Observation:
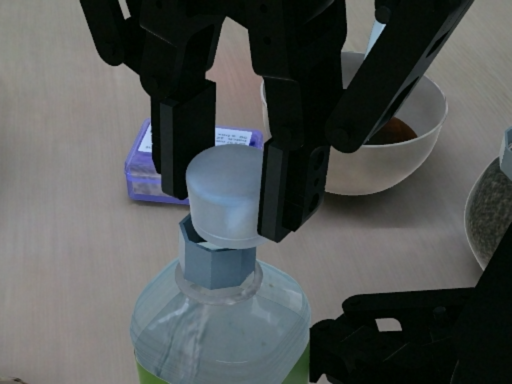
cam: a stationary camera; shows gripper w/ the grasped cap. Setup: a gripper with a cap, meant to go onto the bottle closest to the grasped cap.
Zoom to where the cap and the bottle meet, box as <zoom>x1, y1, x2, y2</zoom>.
<zoom>100, 120, 330, 350</zoom>
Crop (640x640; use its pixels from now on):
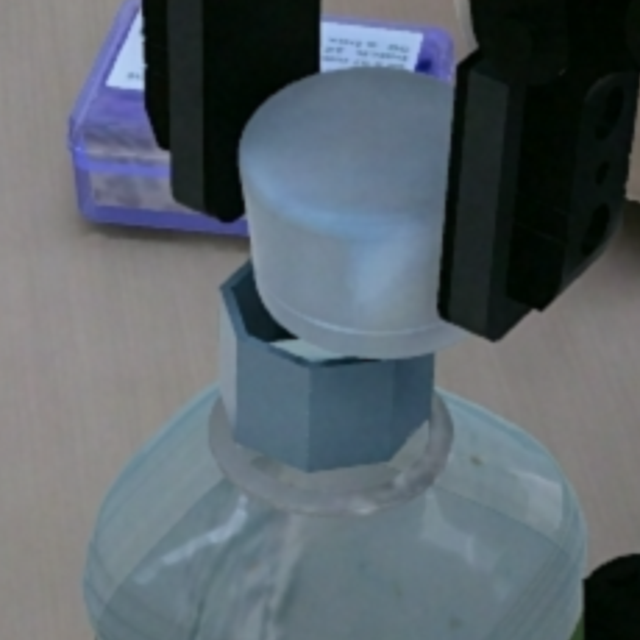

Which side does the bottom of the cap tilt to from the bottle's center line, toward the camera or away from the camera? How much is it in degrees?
Away, 4°

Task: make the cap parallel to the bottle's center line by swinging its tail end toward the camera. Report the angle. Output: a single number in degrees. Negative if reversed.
-4

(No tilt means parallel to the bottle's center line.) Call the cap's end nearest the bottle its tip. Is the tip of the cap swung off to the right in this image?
Yes.
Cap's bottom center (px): (384, 270)
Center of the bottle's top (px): (329, 299)
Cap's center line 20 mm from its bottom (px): (382, 145)
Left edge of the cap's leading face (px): (254, 270)
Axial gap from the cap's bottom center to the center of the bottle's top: 6.1 mm
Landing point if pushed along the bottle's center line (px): (382, 309)
